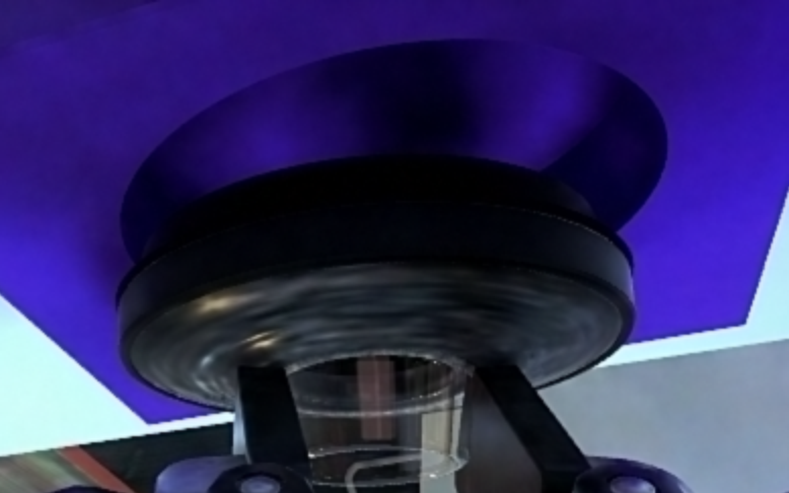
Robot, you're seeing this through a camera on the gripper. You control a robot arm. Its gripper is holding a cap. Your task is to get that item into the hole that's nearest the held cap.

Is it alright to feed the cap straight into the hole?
Not yet. Tilt the cap's rear end 3.5 degrees right and 4.4 degrees to the near side, pivoting on its leading end. Move the cap 4.2 mm right and 3.5 mm to the near side. Then push it straight in.
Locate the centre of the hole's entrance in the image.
(382, 214)
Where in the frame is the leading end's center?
(361, 261)
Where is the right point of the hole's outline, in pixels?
(663, 168)
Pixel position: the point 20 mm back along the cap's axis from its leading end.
(368, 382)
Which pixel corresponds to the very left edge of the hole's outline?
(129, 255)
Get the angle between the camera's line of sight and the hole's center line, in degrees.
60.5
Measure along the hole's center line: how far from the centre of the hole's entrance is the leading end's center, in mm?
5.8 mm
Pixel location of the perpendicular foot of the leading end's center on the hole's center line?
(387, 247)
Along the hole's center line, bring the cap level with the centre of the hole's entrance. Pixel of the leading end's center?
(357, 229)
